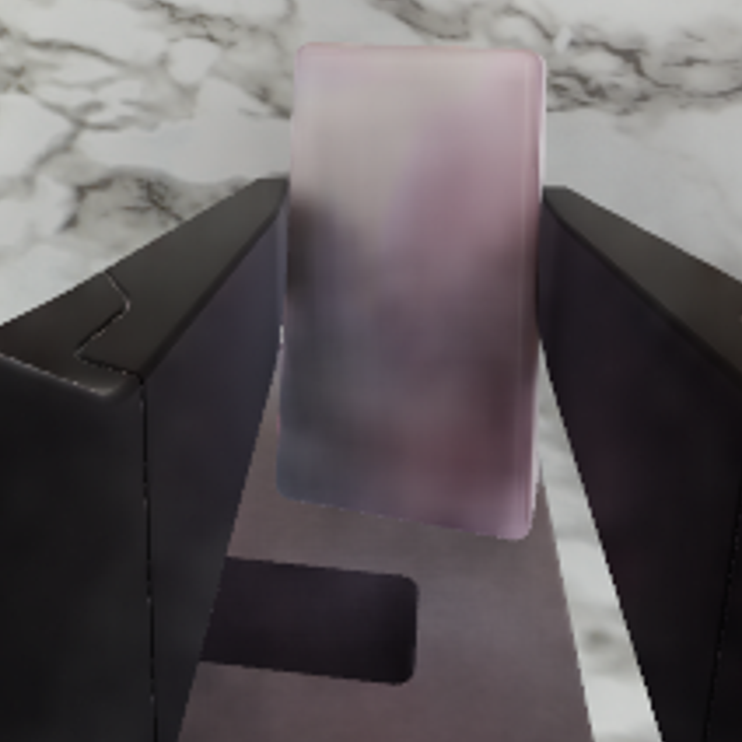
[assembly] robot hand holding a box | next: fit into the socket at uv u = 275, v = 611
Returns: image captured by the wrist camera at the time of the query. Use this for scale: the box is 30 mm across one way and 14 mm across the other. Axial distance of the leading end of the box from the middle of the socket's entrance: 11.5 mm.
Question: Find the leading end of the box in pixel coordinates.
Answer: [407, 496]

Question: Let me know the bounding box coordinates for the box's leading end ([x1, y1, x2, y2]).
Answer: [270, 452, 537, 550]

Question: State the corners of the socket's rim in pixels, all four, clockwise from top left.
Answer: [162, 549], [419, 577], [414, 687], [111, 650]

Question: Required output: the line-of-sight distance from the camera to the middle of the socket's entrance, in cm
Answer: 12.2 cm

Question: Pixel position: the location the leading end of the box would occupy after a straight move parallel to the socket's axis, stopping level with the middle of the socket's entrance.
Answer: [403, 591]

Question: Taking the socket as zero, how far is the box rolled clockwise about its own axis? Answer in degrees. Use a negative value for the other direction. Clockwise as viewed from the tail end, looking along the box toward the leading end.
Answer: 10

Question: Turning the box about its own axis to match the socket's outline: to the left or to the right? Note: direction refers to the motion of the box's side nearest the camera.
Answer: right

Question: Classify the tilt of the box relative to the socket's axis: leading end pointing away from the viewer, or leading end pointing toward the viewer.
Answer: toward

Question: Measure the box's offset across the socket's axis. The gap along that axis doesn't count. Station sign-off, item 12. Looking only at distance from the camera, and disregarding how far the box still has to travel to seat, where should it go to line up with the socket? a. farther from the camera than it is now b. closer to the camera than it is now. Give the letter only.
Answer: b

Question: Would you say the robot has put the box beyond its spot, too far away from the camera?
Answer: Yes

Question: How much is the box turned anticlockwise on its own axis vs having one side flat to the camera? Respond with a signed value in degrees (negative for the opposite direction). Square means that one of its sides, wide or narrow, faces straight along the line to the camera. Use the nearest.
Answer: -11

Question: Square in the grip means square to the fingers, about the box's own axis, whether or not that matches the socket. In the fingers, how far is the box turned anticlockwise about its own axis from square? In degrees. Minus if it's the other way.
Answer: -15
